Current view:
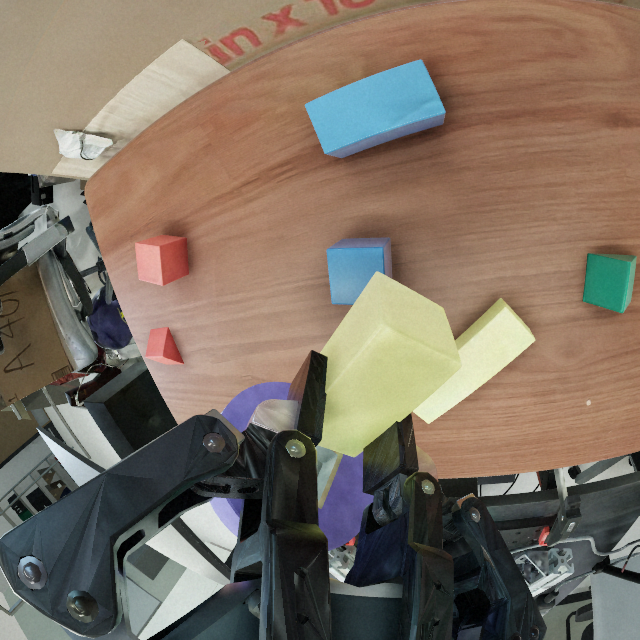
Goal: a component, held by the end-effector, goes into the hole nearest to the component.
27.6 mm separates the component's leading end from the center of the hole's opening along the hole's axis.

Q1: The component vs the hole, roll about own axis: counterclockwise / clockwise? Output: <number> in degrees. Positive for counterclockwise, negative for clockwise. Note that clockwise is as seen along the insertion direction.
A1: +16

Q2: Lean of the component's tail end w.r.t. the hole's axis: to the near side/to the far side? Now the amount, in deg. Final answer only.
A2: Near side, 6°

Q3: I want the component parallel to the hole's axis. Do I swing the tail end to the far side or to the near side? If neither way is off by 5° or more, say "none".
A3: Far side

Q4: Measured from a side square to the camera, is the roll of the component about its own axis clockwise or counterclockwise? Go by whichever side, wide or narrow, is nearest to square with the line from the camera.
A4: Counterclockwise

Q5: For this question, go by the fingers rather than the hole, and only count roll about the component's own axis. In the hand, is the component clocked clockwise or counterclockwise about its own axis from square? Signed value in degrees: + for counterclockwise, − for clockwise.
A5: +1

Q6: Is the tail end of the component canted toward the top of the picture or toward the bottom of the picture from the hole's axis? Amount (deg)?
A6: Up, 5°

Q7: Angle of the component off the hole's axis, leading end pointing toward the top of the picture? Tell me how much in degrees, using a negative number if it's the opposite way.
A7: -5

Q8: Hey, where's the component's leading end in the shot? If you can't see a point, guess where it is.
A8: (326, 417)

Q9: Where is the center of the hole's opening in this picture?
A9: (305, 460)

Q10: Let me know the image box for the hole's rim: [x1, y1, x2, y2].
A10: [266, 420, 338, 501]

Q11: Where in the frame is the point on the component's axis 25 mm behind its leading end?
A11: (358, 383)

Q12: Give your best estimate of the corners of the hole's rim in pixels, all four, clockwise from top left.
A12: (293, 420), (338, 454), (318, 501), (266, 465)

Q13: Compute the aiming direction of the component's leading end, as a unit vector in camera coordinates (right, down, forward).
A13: [-0.44, 0.69, 0.58]

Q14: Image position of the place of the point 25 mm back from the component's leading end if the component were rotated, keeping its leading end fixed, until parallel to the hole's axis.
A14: (366, 386)

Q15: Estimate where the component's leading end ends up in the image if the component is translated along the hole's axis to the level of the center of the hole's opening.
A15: (292, 443)

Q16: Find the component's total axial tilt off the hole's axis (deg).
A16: 8°
